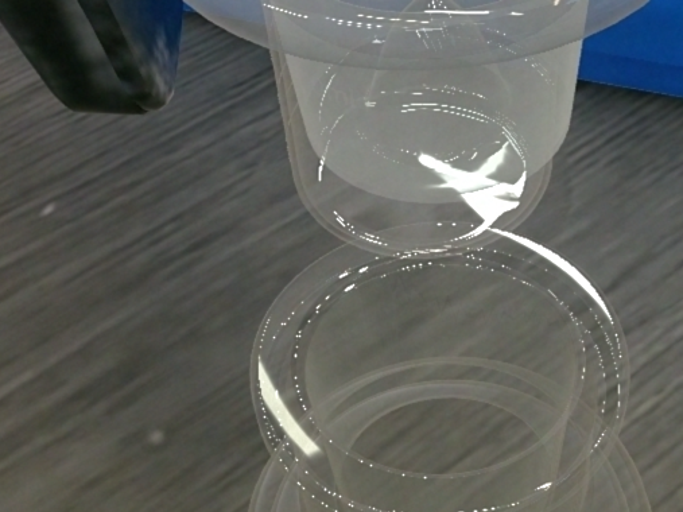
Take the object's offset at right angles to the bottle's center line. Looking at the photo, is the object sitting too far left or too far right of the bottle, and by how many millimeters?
Too far right, 0.8 mm
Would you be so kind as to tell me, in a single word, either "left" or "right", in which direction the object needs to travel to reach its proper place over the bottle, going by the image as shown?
left
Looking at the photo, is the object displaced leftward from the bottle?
No
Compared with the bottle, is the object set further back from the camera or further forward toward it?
Further back
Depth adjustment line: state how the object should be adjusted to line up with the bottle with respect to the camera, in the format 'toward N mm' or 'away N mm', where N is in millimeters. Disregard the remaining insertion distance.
toward 11.3 mm
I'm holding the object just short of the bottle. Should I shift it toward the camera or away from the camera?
I should shift it toward the camera.
